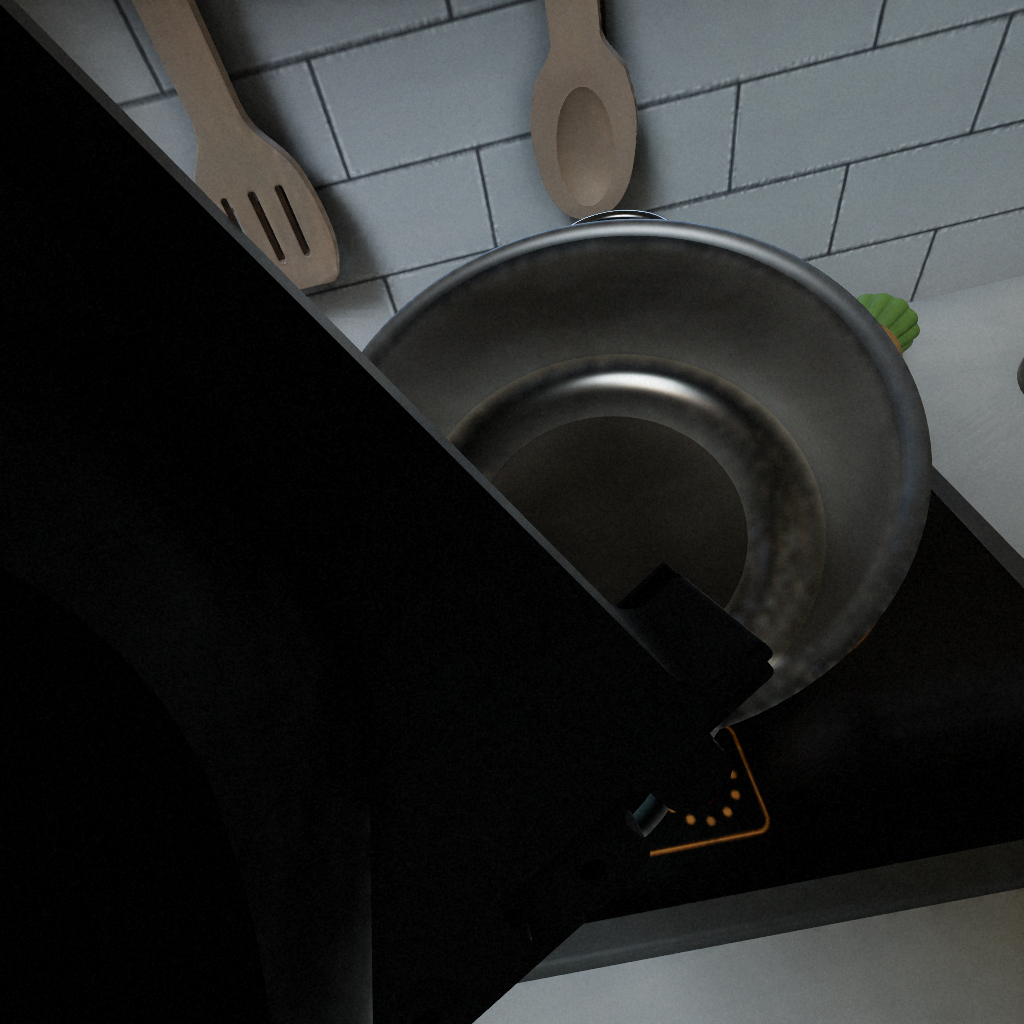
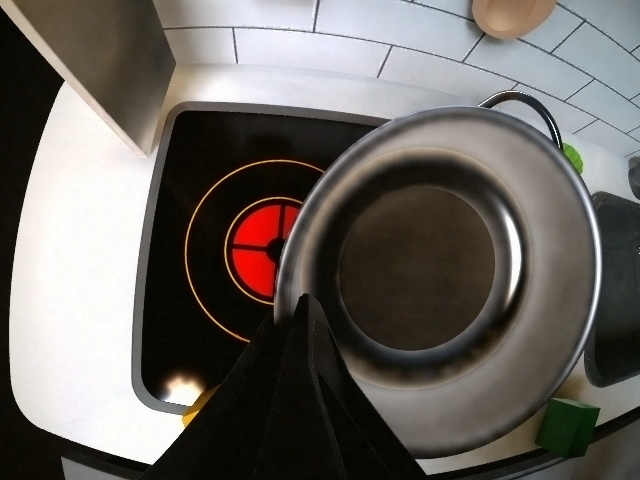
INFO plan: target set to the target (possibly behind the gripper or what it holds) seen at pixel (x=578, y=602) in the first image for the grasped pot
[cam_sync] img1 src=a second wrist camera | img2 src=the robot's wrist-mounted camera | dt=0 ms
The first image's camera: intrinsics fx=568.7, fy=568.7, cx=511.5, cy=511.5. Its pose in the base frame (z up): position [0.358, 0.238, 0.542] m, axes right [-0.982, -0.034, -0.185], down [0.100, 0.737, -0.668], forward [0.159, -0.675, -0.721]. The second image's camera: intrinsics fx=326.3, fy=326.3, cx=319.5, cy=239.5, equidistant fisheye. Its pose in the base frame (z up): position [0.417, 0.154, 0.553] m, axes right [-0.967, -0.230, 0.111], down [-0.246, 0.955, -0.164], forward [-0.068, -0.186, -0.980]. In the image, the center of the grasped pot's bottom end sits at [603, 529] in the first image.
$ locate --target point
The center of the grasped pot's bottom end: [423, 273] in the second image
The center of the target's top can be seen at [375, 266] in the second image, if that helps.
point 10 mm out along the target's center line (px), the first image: [574, 585]
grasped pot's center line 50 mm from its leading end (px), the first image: [588, 432]
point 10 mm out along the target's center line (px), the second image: [380, 264]
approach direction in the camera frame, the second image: [-0.11, 0.16, 0.98]
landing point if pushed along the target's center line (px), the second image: [392, 278]
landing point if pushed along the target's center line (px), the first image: [612, 610]

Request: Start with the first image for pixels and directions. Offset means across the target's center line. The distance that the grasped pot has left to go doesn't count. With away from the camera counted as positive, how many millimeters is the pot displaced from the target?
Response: -5.1 mm

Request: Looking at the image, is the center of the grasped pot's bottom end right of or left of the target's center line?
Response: right

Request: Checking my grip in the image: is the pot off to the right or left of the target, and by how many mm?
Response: Right, 11.2 mm

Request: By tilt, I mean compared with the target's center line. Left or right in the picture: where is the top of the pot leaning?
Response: Left

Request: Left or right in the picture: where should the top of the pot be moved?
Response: Right

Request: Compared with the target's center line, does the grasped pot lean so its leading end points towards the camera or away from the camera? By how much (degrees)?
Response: away, 16°
